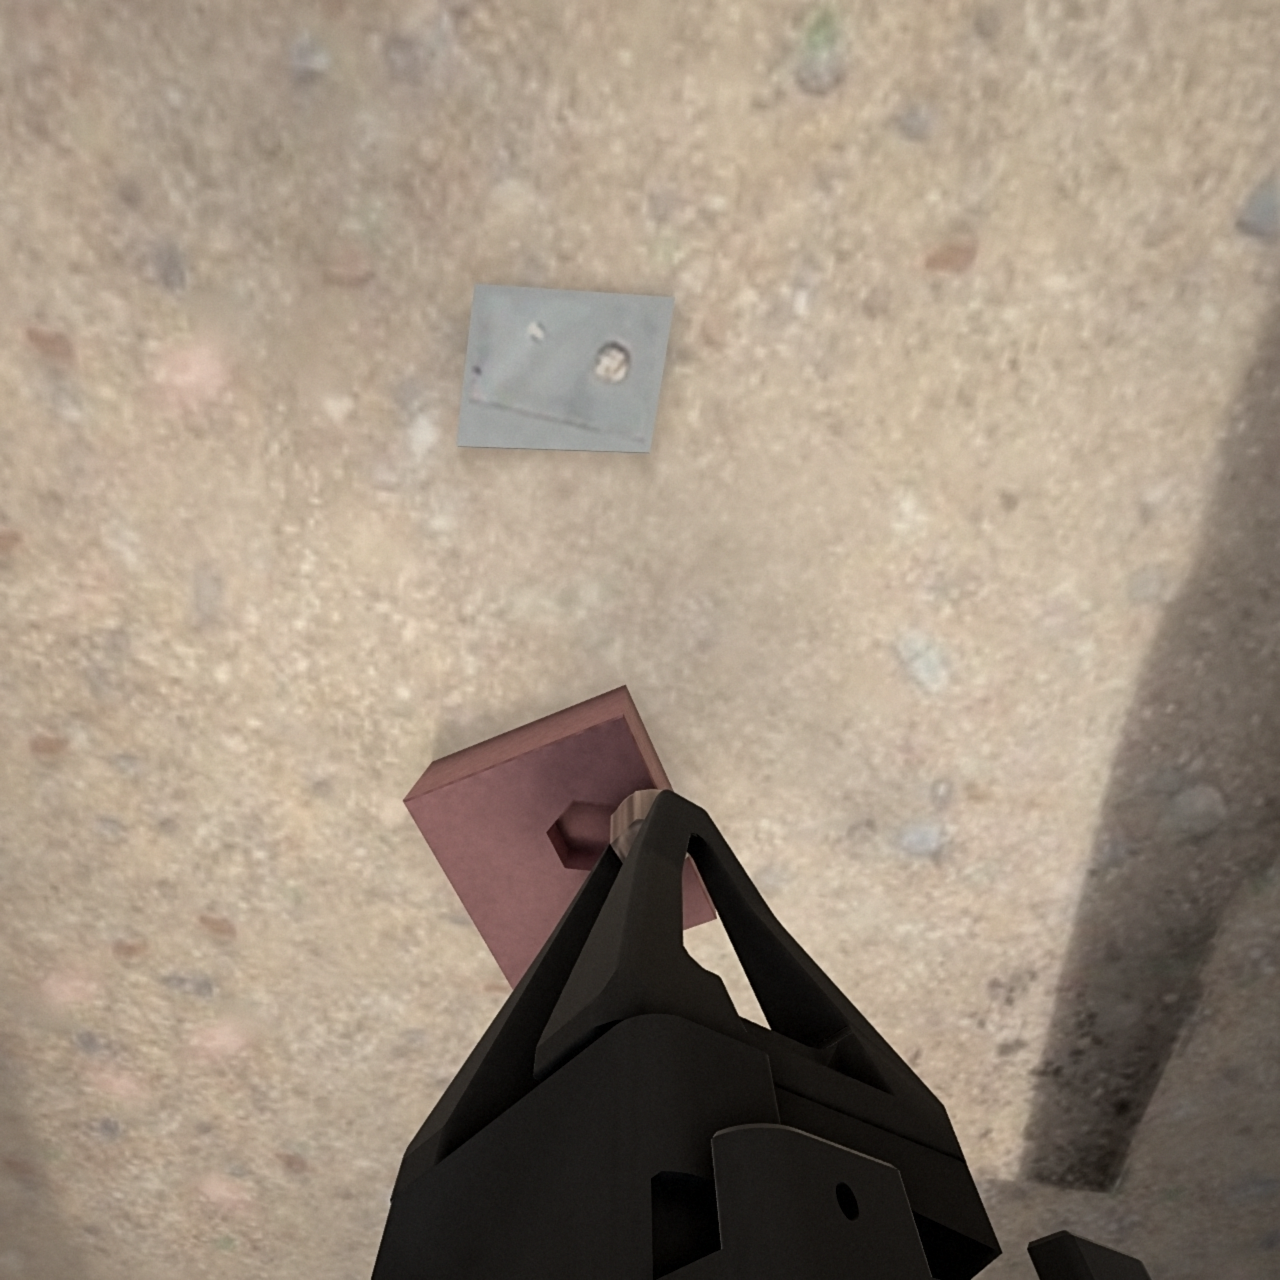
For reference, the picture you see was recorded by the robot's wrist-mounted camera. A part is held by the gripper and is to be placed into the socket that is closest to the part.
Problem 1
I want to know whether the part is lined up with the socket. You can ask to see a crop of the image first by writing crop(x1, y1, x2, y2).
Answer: crop(490, 610, 810, 930)
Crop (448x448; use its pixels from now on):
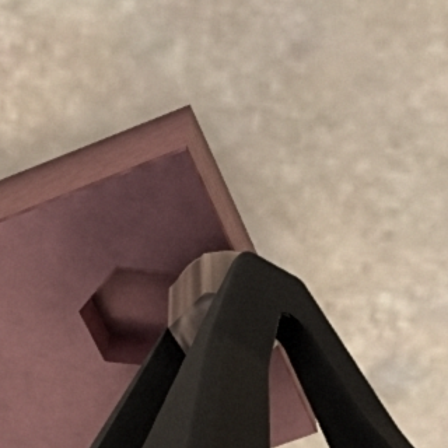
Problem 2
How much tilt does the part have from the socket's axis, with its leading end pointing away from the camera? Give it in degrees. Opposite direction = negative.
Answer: -15
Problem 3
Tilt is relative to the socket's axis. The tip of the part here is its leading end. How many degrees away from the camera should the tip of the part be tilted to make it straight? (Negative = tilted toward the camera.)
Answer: 15°
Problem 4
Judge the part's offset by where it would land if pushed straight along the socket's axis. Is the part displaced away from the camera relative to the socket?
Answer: No
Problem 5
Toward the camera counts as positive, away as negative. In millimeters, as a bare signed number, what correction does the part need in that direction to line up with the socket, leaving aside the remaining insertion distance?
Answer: -17
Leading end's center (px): (225, 285)
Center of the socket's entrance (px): (141, 318)
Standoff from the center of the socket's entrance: 13 mm
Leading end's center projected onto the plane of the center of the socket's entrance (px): (224, 252)
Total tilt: 15 deg
